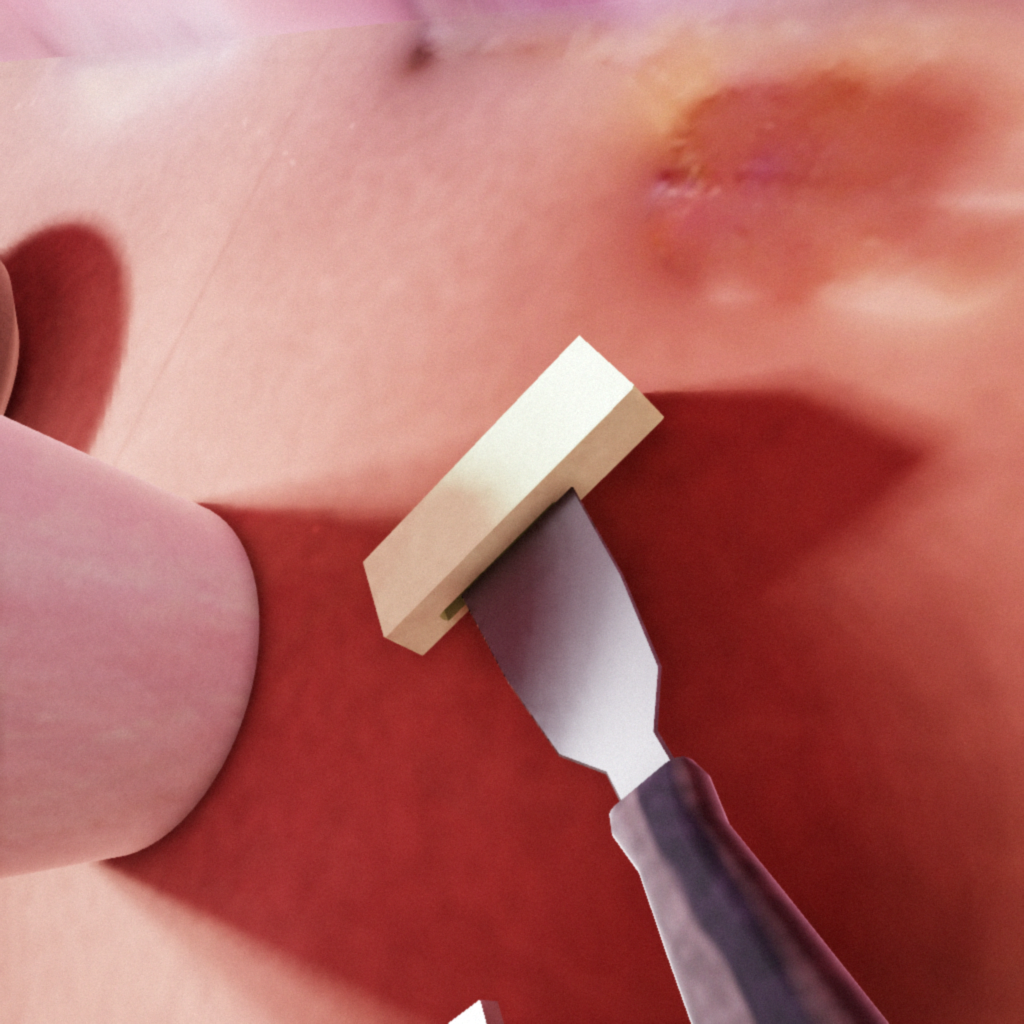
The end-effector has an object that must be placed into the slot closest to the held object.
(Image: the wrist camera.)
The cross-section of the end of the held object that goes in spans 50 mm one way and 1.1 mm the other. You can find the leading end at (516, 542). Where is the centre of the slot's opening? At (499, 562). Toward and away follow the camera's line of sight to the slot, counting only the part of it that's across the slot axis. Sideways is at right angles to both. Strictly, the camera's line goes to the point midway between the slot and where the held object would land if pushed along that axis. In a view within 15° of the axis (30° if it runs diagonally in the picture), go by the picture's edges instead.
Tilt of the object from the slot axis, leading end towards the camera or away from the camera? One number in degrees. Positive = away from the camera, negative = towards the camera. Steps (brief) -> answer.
If it were straight, the object would be seen about 41° from end-on
It's seen about 42° from end-on
Its back end leans 42 - 41 = 1° away from the camera, so its leading end points towards the camera
Answer: -1

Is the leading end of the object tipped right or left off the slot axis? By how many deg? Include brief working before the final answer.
Leading end at (516, 542)
50 mm back along its center line: (578, 656)
If it were straight, that would be at (579, 654)
The difference has a component of 1.8 px left
At about 3.87 px/mm, that's 1.8 / 3.87 = 0.5 mm
Its back end leans asin(0.5 / 50) = 1° that way, so its leading end points right
Answer: right, 1°

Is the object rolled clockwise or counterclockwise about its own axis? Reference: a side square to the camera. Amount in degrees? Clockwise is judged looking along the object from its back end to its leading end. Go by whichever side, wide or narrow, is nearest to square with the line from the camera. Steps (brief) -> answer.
Across its leading end, its midline runs from (462, 595) to (572, 487)
Square to the camera, that would run from (446, 581) to (585, 504)
So it's rolled about 21° counterclockwise
Answer: counterclockwise, 21°

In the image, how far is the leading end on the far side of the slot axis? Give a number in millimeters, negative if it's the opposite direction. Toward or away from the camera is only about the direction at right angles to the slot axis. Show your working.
Leading end at (516, 542), slot at (499, 562)
Gap along the axis ≈ 0.4 mm
Pushed straight in, it lands at (515, 542)
Its miss has a component of 10.4 px towards the camera
Scale that way ≈ 2.38 px/mm
Offset = 10.4 / 2.38 = 4.4 mm
Answer: -4.4

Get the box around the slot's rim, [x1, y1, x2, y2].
[437, 499, 564, 622]

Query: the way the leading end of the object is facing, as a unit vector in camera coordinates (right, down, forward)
[-0.32, -0.55, 0.77]

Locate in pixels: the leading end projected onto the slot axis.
(500, 563)
